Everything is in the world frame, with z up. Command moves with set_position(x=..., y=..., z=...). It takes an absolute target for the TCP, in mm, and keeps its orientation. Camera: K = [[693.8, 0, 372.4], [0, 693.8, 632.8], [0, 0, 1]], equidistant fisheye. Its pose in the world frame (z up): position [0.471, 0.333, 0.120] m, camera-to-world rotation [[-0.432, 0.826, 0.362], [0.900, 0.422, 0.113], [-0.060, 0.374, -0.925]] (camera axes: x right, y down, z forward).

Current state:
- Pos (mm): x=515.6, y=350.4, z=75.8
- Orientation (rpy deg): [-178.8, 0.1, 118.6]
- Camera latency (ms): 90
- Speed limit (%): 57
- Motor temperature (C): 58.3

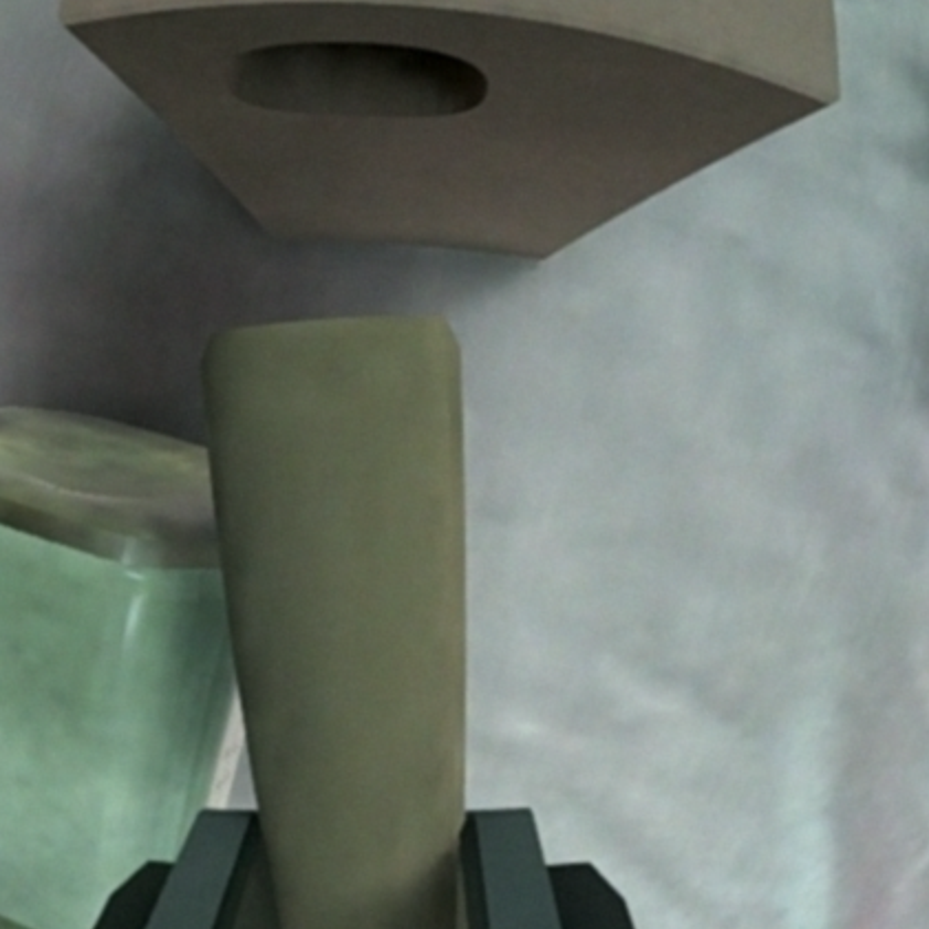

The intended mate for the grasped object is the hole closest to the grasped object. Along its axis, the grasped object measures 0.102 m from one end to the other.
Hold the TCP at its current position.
set_position(x=515.6, y=350.4, z=75.8)
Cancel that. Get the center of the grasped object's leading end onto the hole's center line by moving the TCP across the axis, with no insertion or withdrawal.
set_position(x=515.4, y=350.8, z=75.6)
